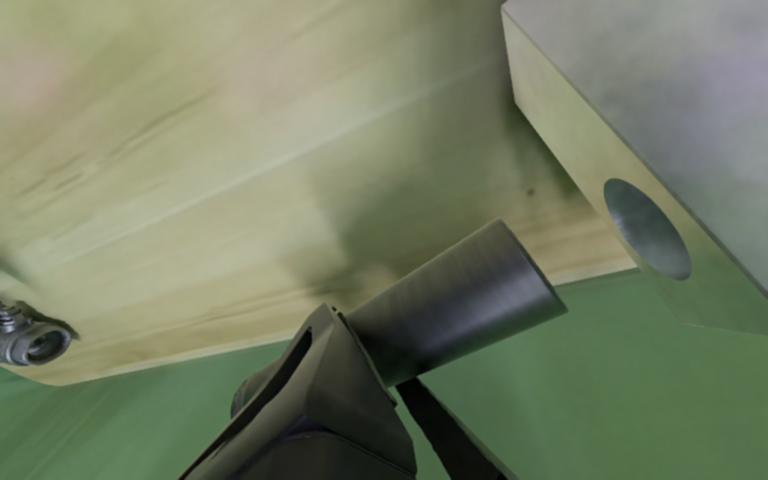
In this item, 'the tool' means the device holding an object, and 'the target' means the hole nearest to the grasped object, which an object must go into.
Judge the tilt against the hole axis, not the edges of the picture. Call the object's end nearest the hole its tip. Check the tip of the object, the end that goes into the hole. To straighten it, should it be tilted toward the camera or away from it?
Away from it
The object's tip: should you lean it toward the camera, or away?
away
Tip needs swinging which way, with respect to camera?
Away from the camera.
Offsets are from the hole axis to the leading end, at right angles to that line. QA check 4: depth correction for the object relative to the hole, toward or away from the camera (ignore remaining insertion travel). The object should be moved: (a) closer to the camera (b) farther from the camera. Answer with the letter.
b
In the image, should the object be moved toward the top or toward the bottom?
Bottom
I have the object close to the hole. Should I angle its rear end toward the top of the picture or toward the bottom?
Top
